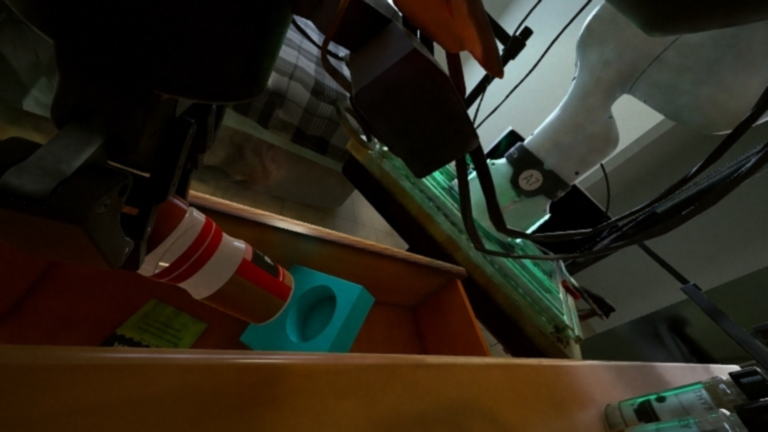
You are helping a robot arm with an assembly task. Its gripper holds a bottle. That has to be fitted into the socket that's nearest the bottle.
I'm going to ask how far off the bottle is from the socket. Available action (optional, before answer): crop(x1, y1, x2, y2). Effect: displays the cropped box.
crop(70, 112, 390, 432)
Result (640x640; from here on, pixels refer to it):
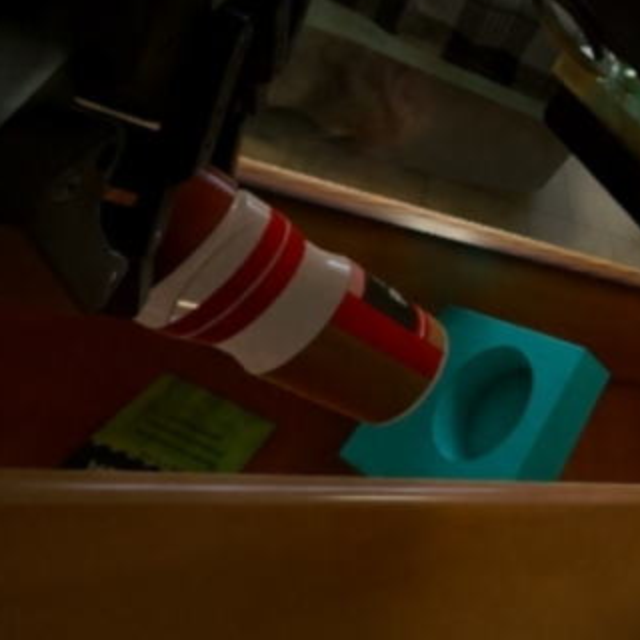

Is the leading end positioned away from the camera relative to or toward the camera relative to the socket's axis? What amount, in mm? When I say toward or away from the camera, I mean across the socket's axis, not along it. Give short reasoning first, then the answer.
Leading end at [406, 370], socket at [482, 399]
Gap along the axis ≈ 26.9 mm
Pushed straight in, it lands at [441, 394]
Its miss has a component of 35.4 px away from the camera
Scale that way ≈ 1.32 px/mm
Offset = 35.4 / 1.32 = 26.8 mm
=> Away, 26.8 mm

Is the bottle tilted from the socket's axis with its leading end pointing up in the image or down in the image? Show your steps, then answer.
Leading end at [406, 370]
50 mm back along its center line: [320, 322]
If it were straight, that would be at [324, 316]
The difference has a component of 7.4 px down in the image
At about 2.72 px/mm, that's 7.4 / 2.72 = 2.7 mm
Its rear end leans asin(2.7 / 50) = 3° that way, so its leading end points up in the image
=> Up

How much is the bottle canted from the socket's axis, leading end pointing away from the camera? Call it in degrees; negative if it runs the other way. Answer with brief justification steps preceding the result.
Leading end at [406, 370]
50 mm back along its center line: [320, 322]
If it were straight, that would be at [324, 316]
The difference has a component of 0.9 px toward the camera
At about 1.12 px/mm, that's 0.9 / 1.12 = 0.8 mm
Its rear end leans asin(0.8 / 50) = 1° that way, so its leading end points away from the camera
=> +1

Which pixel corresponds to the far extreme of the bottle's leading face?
[381, 353]

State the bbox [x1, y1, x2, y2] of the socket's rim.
[432, 345, 532, 461]

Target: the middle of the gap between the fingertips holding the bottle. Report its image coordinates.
[151, 237]

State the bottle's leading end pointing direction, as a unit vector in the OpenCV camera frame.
[0.42, 0.61, 0.67]

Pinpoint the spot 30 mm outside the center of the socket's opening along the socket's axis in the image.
[443, 371]
